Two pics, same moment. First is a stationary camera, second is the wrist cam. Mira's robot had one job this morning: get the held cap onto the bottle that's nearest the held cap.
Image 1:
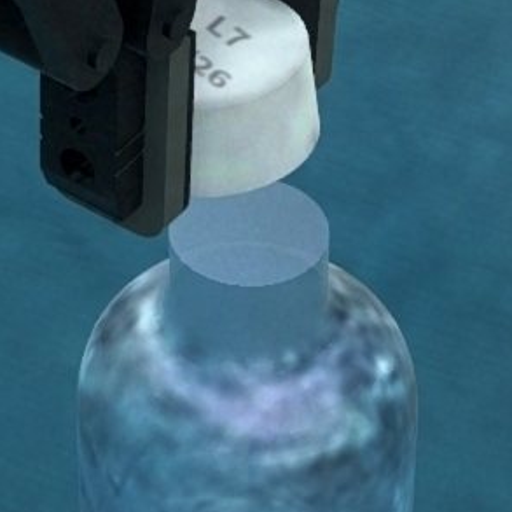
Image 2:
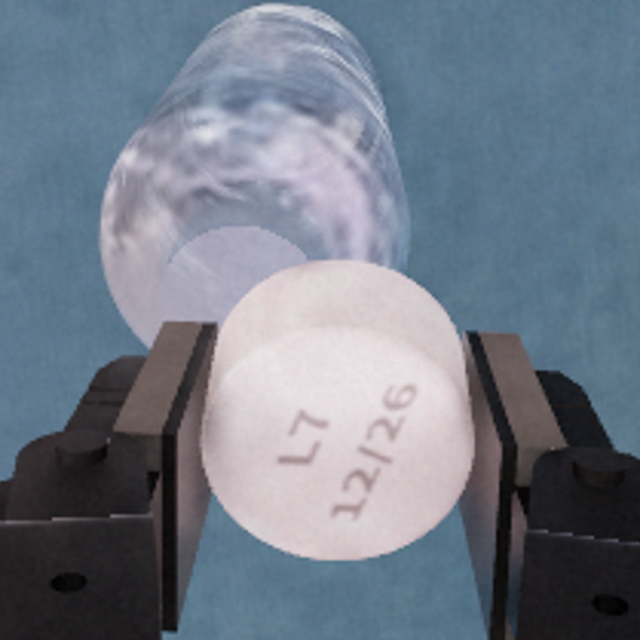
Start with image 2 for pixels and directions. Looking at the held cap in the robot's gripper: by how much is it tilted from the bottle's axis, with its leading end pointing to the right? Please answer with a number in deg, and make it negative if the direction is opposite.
1
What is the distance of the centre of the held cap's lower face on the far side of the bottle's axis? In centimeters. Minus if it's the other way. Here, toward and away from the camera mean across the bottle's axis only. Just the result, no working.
-0.37
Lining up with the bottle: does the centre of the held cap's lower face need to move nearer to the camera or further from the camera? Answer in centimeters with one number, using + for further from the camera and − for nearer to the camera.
0.37
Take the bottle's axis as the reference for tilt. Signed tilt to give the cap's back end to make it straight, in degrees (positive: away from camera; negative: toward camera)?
-8°
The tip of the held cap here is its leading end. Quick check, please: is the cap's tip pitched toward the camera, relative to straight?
Yes
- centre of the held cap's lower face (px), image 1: (215, 135)
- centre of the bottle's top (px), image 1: (248, 230)
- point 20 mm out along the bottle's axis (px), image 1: (251, 137)
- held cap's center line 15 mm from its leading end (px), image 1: (206, 55)
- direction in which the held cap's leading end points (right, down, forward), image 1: [0.10, 0.78, 0.62]
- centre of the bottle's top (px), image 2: (241, 307)
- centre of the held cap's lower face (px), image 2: (338, 372)
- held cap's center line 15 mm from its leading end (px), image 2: (338, 439)
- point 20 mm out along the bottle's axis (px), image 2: (232, 355)
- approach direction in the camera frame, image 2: [0.01, -0.23, 0.97]
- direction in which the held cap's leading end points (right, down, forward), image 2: [0.03, -0.36, 0.93]
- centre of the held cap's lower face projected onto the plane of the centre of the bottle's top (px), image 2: (334, 290)
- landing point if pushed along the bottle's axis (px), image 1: (212, 288)
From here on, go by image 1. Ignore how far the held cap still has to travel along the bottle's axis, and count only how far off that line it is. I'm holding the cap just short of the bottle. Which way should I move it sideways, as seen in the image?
Right.
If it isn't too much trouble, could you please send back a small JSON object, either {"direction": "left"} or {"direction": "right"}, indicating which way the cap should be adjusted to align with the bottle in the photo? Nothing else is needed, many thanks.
{"direction": "right"}
